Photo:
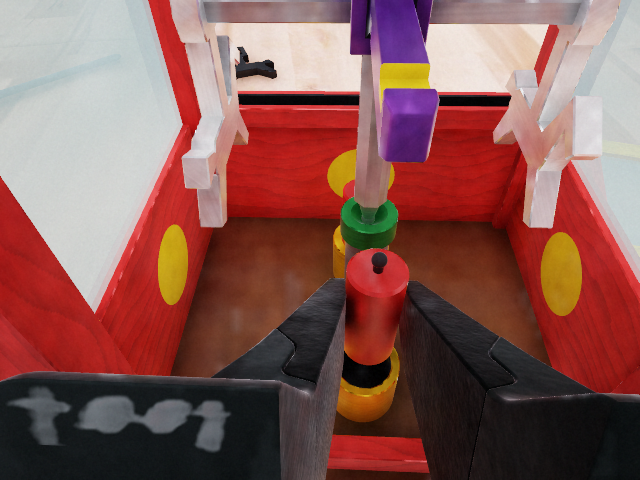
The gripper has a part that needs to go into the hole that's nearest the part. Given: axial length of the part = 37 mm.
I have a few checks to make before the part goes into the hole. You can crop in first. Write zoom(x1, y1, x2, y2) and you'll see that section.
zoom(280, 200, 510, 430)
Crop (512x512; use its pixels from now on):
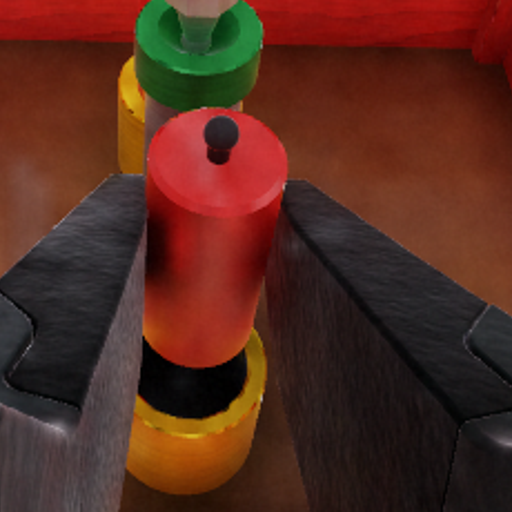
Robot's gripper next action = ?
Shift the part 2.6 mm to the near side. Then push it straight in.
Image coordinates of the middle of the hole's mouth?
[187, 359]
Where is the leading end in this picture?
[194, 318]
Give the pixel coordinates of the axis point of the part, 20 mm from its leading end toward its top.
[208, 224]
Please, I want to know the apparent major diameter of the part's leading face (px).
115 px
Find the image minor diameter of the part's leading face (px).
99 px
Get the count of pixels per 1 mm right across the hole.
8.0
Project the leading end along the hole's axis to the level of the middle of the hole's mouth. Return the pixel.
[192, 341]
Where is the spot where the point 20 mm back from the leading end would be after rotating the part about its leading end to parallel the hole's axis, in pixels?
[205, 223]
